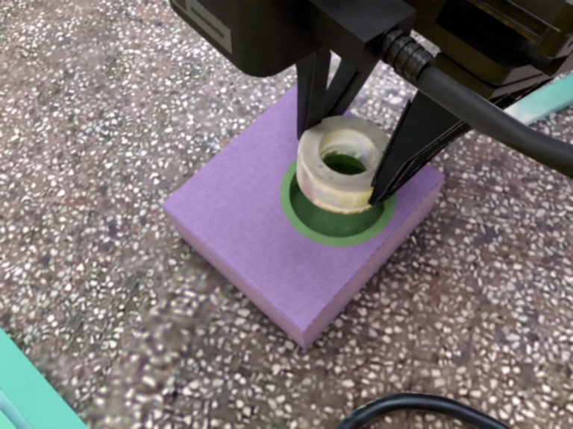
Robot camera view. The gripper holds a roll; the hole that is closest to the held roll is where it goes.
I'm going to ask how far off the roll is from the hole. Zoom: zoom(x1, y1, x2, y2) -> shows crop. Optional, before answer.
zoom(220, 130, 430, 340)
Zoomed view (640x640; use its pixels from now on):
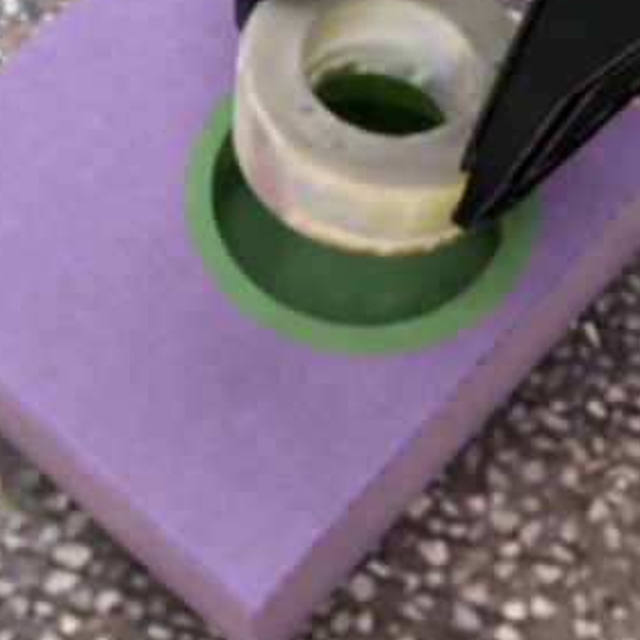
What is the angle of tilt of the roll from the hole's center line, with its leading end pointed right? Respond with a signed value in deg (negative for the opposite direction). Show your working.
Leading end at (373, 138)
10 mm back along its center line: (381, 97)
If it were straight, that would be at (374, 103)
The difference has a component of 6.4 px right
At about 7.01 px/mm, that's 6.4 / 7.01 = 0.9 mm
Its back end leans asin(0.9 / 10) = 5° that way, so its leading end points left
Answer: -5
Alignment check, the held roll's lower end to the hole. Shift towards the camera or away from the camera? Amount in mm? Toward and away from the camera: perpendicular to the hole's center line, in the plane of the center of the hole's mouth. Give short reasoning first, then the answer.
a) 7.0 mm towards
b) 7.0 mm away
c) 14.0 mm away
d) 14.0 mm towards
Leading end at (373, 138), hole at (359, 189)
Gap along the axis ≈ 3.1 mm
Pushed straight in, it lands at (372, 149)
Its miss has a component of 40.6 px away from the camera
Scale that way ≈ 5.8 px/mm
Offset = 40.6 / 5.8 = 7.0 mm
Answer: a
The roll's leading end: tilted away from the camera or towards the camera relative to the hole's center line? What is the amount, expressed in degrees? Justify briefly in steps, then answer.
Leading end at (373, 138)
10 mm back along its center line: (381, 97)
If it were straight, that would be at (374, 103)
The difference has a component of 6.0 px away from the camera
At about 5.92 px/mm, that's 6.0 / 5.92 = 1.0 mm
Its back end leans asin(1.0 / 10) = 6° that way, so its leading end points towards the camera
Answer: towards, 6°
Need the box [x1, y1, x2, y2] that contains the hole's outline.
[211, 63, 508, 325]
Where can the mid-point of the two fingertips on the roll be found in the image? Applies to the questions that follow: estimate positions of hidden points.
(377, 110)
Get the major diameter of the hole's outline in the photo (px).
299 px
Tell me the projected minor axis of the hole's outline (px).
261 px
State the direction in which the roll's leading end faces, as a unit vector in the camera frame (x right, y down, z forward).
[-0.03, 0.52, 0.85]
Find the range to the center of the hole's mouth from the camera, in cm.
23.3 cm
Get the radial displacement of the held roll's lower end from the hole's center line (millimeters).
7.2 mm
